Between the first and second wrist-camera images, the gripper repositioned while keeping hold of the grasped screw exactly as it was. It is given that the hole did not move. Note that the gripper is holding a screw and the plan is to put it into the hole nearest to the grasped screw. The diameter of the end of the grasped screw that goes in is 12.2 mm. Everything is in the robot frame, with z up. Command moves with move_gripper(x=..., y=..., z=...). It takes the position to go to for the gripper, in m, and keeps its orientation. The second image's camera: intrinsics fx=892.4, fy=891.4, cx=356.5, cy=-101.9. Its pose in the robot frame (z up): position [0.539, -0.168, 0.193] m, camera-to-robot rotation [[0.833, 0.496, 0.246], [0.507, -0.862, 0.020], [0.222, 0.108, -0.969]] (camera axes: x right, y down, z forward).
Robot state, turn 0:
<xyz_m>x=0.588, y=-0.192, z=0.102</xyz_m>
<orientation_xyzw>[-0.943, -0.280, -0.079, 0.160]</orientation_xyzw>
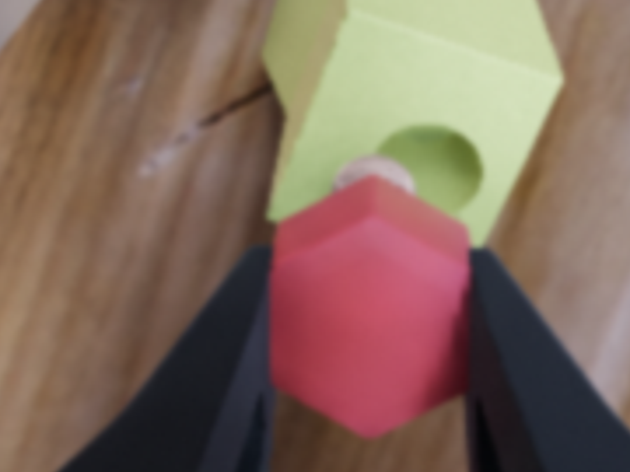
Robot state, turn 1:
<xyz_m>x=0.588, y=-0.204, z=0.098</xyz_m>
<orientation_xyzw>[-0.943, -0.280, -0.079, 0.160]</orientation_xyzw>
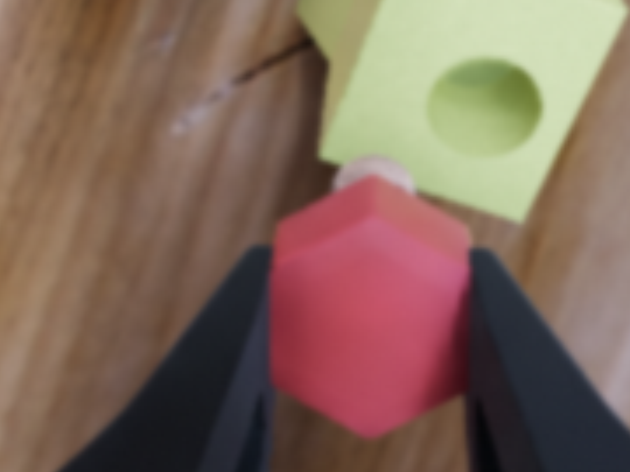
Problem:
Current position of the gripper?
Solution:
x=0.588, y=-0.204, z=0.098

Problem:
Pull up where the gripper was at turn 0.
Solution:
x=0.588, y=-0.192, z=0.102
